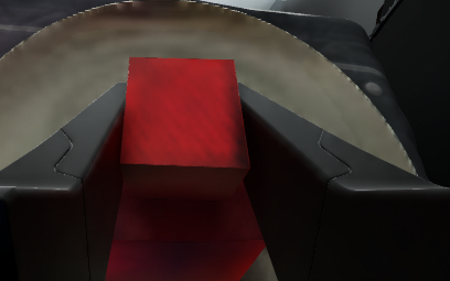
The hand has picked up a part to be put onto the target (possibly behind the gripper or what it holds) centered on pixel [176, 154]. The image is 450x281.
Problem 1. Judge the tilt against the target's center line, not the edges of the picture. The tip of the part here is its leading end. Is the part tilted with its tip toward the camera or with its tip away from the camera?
It's tilted 7° with its tip away from the camera.
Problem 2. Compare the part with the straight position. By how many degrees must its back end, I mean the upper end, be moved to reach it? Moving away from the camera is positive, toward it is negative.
+7°
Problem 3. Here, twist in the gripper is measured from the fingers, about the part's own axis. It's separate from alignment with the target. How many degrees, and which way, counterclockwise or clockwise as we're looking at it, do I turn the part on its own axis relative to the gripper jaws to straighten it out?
2 degrees counterclockwise
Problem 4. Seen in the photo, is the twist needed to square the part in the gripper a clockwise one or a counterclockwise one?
It's a counterclockwise twist.
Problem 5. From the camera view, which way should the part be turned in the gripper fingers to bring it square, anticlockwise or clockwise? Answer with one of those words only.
anticlockwise
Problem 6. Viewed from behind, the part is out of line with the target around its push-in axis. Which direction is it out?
Clockwise
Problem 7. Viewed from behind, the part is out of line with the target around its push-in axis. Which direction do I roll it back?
Counterclockwise
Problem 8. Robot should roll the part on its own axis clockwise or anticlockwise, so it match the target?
anticlockwise
